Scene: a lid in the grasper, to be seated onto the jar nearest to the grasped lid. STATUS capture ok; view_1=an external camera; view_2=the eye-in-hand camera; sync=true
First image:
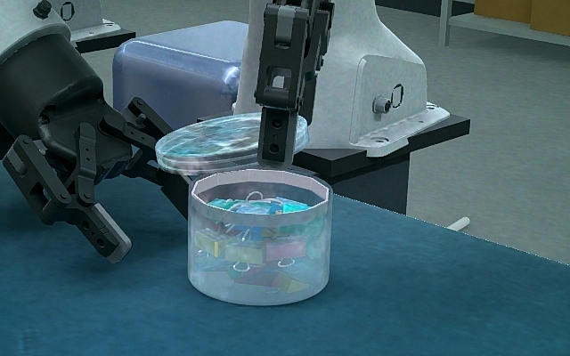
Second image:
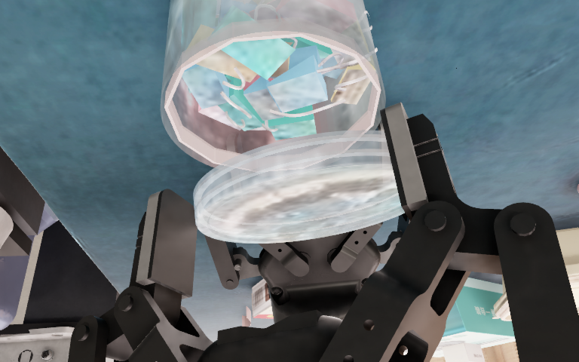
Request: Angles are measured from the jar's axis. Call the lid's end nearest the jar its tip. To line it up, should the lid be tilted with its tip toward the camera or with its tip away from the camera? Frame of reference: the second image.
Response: Tilt it 10° with its tip away from the camera.
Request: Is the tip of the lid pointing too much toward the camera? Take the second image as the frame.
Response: Yes
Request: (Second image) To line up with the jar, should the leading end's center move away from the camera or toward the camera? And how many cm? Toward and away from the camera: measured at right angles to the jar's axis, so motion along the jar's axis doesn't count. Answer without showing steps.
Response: 1.33 cm toward
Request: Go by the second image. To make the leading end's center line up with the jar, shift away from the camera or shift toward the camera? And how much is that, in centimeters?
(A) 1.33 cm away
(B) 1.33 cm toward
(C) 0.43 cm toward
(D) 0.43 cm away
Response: B
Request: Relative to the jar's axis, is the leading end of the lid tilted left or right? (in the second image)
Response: left
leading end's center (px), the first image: (233, 151)
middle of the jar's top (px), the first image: (260, 190)
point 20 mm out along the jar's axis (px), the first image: (261, 162)
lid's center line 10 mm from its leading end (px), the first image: (231, 136)
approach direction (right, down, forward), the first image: [-0.03, 0.95, 0.32]
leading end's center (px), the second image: (312, 185)
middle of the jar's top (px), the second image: (274, 116)
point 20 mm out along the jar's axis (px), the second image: (277, 154)
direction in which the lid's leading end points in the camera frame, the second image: [-0.15, -0.93, 0.34]
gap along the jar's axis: 2.89 cm
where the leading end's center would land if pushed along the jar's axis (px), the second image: (306, 131)
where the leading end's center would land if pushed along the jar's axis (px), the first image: (233, 192)
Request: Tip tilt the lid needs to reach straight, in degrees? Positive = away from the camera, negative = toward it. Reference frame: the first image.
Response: +2°
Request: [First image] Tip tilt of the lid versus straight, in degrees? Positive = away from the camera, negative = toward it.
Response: -2°
